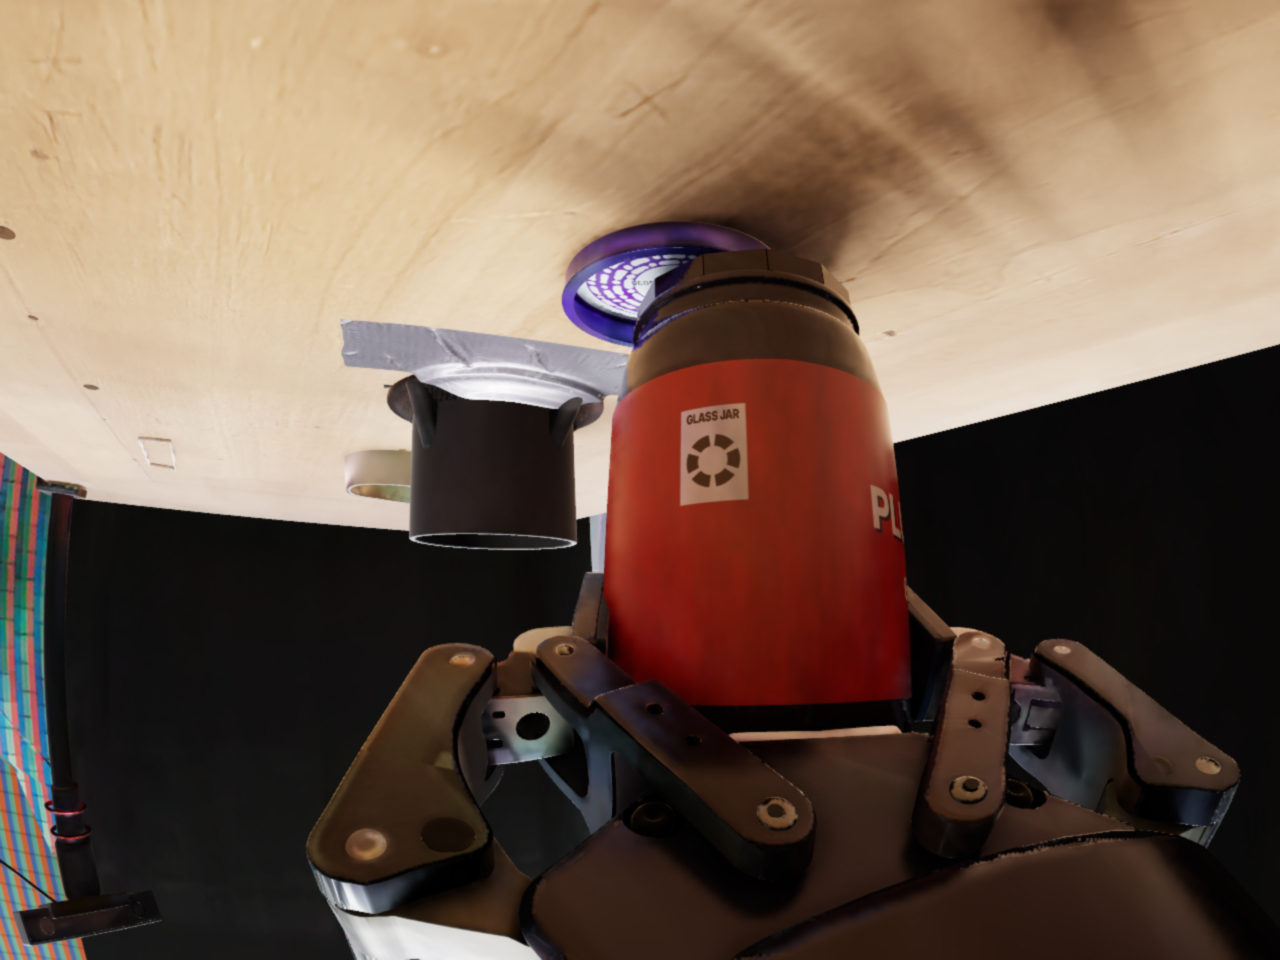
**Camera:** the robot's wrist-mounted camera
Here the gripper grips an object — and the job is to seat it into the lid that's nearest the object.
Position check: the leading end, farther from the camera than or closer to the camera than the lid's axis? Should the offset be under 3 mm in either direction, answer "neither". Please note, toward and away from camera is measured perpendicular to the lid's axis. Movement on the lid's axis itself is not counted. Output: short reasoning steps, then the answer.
Leading end at (744, 312), lid at (675, 306)
Gap along the axis ≈ 6.0 mm
Pushed straight in, it lands at (742, 293)
Its miss has a component of 9.2 px closer to the camera
Scale that way ≈ 1.54 px/mm
Offset = 9.2 / 1.54 = 6.0 mm
Answer: Closer
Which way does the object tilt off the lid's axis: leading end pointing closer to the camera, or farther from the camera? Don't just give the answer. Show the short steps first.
If it were straight, the object would be seen about 65° from end-on
It's seen about 56° from end-on
Its rear end leans 65 - 56 = 9° closer to the camera, so its leading end points farther from the camera
Answer: Farther
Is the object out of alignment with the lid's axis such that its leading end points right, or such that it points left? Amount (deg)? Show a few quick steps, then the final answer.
Leading end at (744, 312)
50 mm back along its center line: (752, 481)
If it were straight, that would be at (754, 488)
The difference has a component of 3.4 px left
At about 3.9 px/mm, that's 3.4 / 3.9 = 0.9 mm
Its rear end leans asin(0.9 / 50) = 1° that way, so its leading end points right
Answer: 1° right
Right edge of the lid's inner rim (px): (777, 302)
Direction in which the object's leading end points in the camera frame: [0.03, -0.95, 0.33]
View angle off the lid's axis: 64°
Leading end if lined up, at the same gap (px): (675, 324)
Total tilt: 8°
